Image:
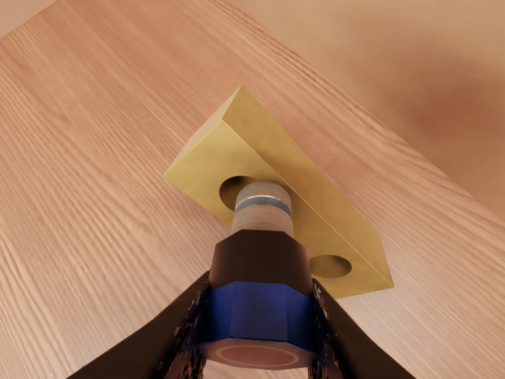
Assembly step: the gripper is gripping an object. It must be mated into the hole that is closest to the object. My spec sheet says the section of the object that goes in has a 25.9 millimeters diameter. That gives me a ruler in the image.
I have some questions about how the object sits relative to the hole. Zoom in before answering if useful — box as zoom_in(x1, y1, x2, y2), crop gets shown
zoom_in(120, 119, 380, 379)
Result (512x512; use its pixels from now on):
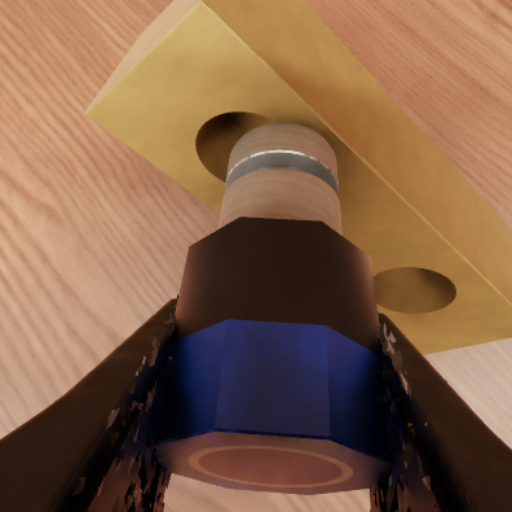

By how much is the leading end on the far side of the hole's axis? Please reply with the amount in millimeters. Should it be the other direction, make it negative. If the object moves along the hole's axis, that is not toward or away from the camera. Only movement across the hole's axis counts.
-3.2

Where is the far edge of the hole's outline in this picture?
(240, 188)

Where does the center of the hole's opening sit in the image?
(247, 153)

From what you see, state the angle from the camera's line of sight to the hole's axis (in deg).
45°

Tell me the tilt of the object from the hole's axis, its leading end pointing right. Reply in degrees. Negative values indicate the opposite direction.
-6

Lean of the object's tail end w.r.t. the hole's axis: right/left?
right

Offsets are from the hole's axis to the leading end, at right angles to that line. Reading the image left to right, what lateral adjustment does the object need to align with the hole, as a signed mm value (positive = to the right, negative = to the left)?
-9.0 mm

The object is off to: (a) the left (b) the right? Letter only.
b

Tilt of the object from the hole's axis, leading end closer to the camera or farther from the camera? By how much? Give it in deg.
0°

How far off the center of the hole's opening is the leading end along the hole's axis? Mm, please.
2.4 mm

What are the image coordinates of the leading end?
(282, 159)

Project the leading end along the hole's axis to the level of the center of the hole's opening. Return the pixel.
(284, 153)
